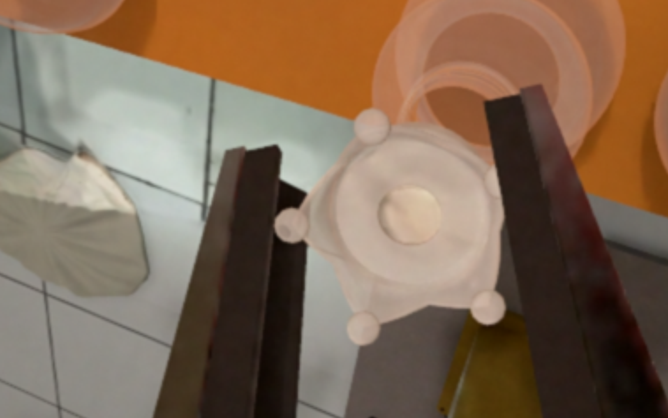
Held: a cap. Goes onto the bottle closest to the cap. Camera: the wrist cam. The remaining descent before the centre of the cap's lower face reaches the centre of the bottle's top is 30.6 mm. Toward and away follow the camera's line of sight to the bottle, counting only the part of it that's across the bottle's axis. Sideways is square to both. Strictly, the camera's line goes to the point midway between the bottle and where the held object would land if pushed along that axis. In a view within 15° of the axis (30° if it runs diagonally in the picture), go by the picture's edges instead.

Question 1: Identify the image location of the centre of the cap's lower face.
(416, 196)
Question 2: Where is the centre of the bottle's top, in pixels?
(453, 141)
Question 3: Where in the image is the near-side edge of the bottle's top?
(485, 89)
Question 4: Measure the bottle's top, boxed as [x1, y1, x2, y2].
[395, 80, 516, 196]
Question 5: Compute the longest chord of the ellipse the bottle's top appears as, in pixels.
123 px
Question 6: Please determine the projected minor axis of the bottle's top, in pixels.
114 px
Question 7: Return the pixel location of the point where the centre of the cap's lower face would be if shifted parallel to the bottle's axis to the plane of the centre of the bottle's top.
(444, 151)
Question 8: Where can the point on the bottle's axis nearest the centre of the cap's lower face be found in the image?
(426, 184)
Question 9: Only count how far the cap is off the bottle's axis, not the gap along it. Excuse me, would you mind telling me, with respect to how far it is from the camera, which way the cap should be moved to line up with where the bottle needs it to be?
Nearer the camera
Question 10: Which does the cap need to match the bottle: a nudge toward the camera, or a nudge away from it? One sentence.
It needs a nudge toward the camera.
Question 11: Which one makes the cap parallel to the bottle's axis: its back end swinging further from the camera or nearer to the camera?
further
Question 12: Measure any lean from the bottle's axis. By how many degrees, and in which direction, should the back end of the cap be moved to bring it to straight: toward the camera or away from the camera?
14°, away from the camera
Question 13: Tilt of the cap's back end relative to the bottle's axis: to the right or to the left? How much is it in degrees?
right, 4°
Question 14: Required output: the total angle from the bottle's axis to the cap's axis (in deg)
14°
